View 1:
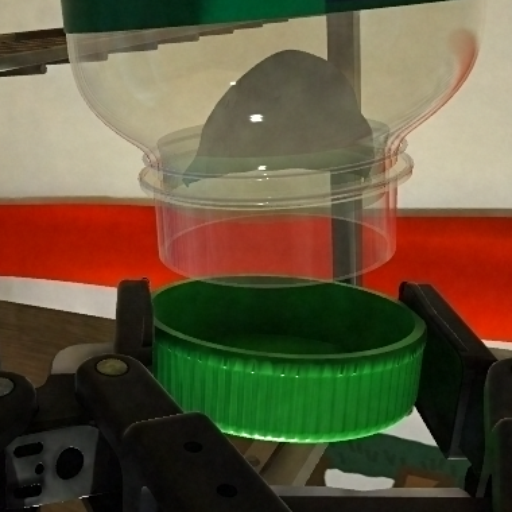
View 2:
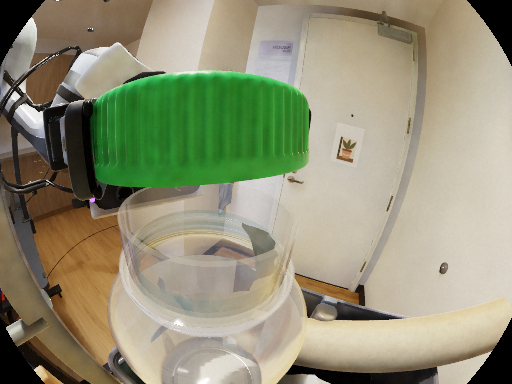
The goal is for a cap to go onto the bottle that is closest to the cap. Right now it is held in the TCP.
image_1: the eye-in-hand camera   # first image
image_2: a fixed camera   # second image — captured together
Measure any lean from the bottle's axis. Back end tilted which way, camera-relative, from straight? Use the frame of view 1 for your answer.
Toward the camera.

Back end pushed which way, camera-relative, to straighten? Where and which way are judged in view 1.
Away from the camera.

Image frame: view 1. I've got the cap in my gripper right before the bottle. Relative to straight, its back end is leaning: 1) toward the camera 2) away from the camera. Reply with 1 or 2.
1

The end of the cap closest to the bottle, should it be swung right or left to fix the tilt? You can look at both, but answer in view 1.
It should be swung left.

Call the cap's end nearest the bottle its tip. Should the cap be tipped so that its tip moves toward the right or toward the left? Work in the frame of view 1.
Its tip should move toward the left.

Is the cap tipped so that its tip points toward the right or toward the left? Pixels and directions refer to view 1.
Its tip points toward the right.

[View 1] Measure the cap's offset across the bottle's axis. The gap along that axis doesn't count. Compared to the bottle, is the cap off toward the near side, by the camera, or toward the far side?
Toward the near side, 6.7 mm.
